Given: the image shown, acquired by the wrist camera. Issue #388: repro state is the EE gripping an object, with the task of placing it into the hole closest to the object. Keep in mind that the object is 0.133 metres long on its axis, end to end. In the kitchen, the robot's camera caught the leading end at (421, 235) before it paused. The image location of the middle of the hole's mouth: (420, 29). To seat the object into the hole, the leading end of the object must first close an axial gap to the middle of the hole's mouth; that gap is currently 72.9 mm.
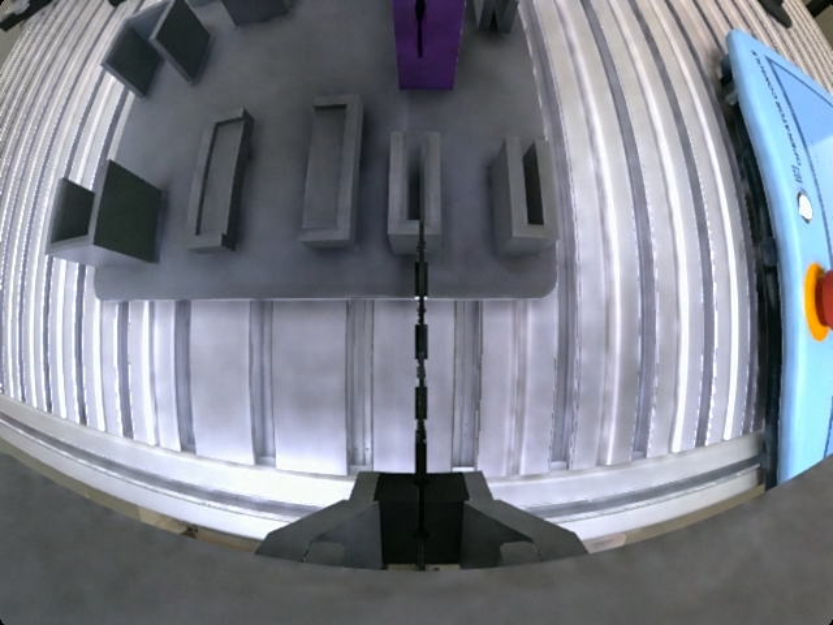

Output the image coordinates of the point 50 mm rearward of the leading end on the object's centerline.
(422, 427)

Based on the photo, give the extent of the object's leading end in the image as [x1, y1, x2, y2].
[418, 219, 424, 246]

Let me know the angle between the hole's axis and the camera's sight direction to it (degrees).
41.8 degrees

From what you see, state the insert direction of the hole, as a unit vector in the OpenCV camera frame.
[0.00, -1.00, 0.05]

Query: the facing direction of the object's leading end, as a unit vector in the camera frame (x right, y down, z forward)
[-0.01, -1.00, 0.02]

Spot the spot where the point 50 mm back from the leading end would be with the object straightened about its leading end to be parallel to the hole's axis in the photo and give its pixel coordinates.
(421, 429)

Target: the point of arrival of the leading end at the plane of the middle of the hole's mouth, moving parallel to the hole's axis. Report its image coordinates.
(419, 34)

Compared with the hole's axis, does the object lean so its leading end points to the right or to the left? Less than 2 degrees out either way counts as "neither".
neither

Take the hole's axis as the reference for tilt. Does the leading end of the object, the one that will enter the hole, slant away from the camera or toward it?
toward

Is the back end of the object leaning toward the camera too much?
No

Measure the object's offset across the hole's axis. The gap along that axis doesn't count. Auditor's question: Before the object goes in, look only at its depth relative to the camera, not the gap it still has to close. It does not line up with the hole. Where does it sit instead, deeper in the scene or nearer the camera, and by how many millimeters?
Deeper in the scene, 2.7 mm

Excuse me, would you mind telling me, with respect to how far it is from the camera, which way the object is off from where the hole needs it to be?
Too far from the camera

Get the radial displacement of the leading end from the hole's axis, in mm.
2.7 mm
